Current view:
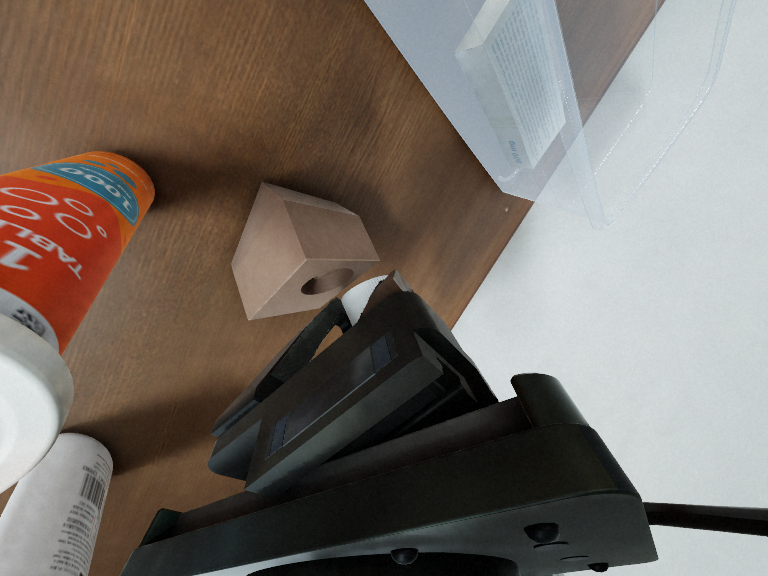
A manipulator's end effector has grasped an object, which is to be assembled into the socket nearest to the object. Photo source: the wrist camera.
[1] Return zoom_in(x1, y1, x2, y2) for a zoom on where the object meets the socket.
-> zoom_in(250, 180, 420, 350)
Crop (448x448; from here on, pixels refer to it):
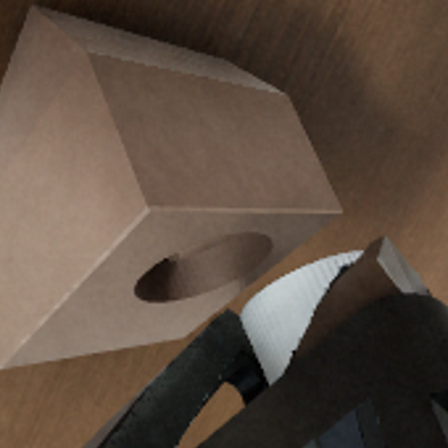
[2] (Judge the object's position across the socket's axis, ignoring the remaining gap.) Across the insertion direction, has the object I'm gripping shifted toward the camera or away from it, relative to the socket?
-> It has shifted toward the camera.
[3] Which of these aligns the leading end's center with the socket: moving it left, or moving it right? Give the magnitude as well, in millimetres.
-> 18.1 mm left
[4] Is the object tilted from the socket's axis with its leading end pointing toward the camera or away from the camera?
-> Away
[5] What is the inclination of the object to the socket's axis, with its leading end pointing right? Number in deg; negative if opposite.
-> -1
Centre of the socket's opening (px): (205,269)
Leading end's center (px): (310,289)
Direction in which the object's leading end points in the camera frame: [-0.42, -0.87, 0.27]
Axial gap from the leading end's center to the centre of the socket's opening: 15.0 mm
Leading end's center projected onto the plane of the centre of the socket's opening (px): (281,225)
